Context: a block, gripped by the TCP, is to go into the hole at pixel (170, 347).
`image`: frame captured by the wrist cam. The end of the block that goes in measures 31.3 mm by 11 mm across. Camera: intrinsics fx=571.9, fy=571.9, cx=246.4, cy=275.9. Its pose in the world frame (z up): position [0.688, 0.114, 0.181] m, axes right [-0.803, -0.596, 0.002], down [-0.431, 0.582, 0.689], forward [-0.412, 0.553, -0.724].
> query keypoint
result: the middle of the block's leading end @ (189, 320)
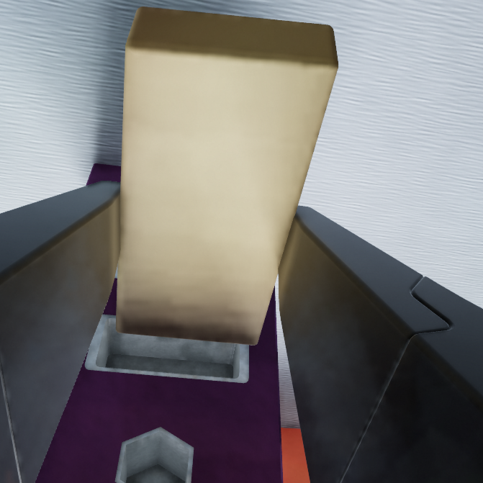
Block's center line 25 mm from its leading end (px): (195, 244)
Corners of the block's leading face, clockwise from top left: (123, 294), (258, 307), (257, 347), (115, 334)
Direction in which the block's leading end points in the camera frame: [-0.12, 0.63, 0.76]
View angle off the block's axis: 35°
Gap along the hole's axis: 24.8 mm
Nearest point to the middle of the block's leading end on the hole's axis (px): (175, 281)
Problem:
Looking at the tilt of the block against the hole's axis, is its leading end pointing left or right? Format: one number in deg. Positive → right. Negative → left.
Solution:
1
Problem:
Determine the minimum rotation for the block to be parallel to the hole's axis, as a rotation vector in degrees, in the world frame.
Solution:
[6, 3, -1]
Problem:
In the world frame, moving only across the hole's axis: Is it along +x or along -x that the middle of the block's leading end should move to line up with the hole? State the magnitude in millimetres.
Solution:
3.6 mm +x
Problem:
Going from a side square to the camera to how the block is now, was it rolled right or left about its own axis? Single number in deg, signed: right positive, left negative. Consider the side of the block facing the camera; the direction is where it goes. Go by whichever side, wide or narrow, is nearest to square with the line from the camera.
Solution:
-2
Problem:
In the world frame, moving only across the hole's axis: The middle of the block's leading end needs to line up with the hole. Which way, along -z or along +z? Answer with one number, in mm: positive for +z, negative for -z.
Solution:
-12.0
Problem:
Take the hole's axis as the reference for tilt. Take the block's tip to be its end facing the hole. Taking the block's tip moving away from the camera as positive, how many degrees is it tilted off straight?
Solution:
7°
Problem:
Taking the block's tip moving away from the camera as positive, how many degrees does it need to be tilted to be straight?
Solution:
-7°
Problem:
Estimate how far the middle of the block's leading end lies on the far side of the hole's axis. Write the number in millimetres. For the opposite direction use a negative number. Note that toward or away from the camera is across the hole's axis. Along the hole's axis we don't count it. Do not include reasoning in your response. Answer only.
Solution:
-12.1
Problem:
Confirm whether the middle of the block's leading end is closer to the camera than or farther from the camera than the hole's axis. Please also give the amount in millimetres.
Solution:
12.1 mm closer
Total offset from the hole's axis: 12.7 mm
